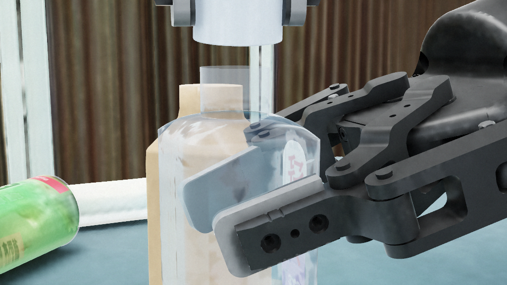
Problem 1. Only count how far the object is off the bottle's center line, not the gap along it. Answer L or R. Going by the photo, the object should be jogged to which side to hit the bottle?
L
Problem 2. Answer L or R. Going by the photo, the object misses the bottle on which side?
R
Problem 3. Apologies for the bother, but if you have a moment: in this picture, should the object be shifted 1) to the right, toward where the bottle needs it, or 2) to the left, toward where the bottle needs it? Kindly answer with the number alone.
2
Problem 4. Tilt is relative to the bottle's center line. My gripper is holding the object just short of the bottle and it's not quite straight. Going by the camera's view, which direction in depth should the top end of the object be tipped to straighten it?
Away from the camera
